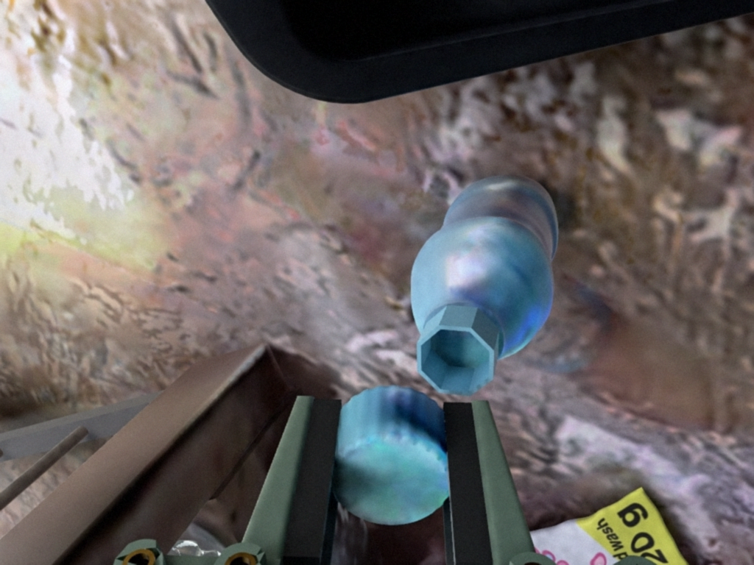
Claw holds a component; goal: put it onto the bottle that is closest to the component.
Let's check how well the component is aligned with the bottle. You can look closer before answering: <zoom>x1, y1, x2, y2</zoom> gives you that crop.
<zoom>220, 210, 500, 490</zoom>
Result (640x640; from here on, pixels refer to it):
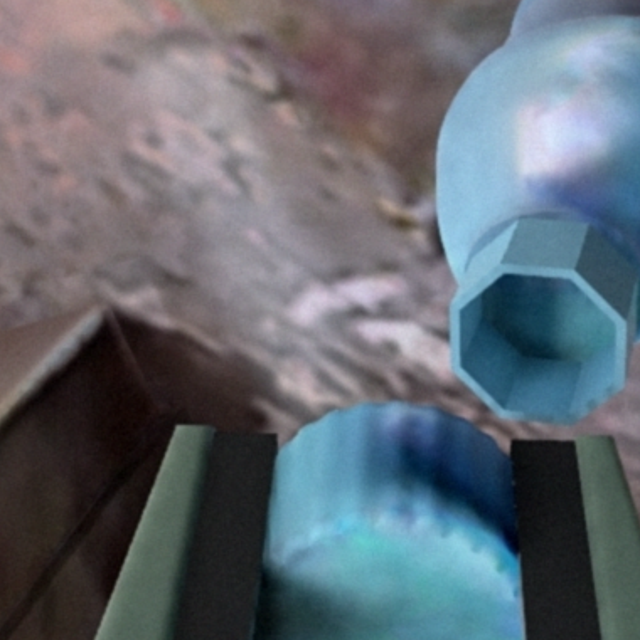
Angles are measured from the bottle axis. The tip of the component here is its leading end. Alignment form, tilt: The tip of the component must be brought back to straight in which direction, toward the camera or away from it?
The tip must be brought back 2° away from the camera.
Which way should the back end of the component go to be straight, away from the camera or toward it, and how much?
Toward the camera, 2 degrees.
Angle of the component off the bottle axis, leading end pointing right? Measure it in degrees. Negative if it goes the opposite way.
-14
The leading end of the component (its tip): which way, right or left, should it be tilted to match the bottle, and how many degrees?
Right, 14°
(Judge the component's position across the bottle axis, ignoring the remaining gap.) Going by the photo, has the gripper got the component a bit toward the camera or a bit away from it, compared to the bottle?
A bit away from the camera, 6 mm.
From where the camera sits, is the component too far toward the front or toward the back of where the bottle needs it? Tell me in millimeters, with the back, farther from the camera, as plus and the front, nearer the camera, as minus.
+6 mm
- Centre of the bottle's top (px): [536, 346]
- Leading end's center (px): [393, 504]
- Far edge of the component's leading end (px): [358, 596]
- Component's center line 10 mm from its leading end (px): [391, 564]
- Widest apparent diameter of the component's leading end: 265 px
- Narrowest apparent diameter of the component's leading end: 202 px
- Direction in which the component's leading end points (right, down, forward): [0.04, -0.48, 0.88]
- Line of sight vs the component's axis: 42°
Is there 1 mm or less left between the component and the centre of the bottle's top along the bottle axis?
No
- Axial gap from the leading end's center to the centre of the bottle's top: 37 mm
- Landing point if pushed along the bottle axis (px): [458, 354]
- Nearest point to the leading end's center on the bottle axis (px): [485, 497]
